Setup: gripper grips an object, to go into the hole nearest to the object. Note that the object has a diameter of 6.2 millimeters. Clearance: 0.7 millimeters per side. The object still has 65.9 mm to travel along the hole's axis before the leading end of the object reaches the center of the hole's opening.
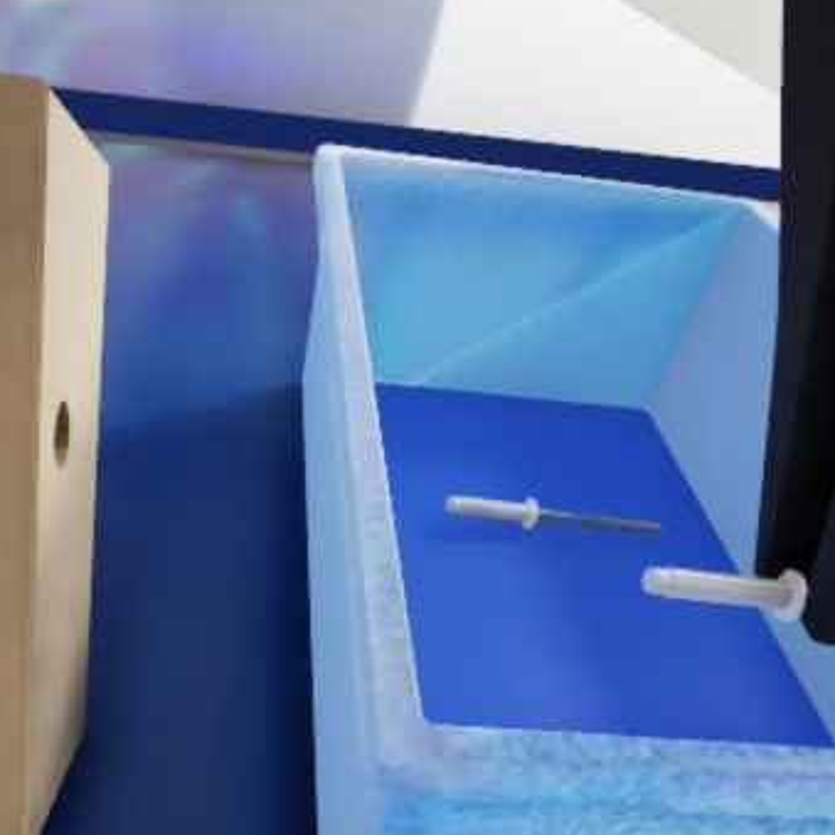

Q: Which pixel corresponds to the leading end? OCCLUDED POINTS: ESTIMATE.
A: [643, 579]
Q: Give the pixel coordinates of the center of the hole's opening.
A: [62, 436]
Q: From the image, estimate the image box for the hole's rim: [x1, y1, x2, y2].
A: [54, 400, 69, 471]
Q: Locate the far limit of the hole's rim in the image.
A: [69, 438]
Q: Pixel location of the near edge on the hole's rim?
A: [54, 433]
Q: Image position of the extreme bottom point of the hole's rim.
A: [59, 472]
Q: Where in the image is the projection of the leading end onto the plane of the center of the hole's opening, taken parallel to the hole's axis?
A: [52, 525]
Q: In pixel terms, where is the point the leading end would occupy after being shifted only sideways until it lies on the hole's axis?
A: [647, 495]
